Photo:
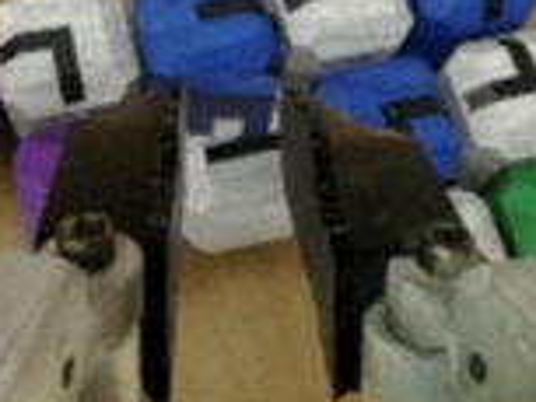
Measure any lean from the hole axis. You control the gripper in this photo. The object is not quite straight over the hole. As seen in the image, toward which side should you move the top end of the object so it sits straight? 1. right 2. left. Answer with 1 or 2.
1

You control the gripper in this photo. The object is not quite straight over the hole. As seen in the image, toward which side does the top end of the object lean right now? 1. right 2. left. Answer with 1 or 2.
2

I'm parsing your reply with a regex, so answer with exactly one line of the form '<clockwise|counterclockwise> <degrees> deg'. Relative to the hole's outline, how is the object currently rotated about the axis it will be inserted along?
clockwise 14 deg

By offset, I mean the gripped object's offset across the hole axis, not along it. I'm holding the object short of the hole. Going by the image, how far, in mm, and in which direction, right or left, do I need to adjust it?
4 mm, right

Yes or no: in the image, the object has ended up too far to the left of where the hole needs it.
Yes

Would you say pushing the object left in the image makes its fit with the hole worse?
Yes
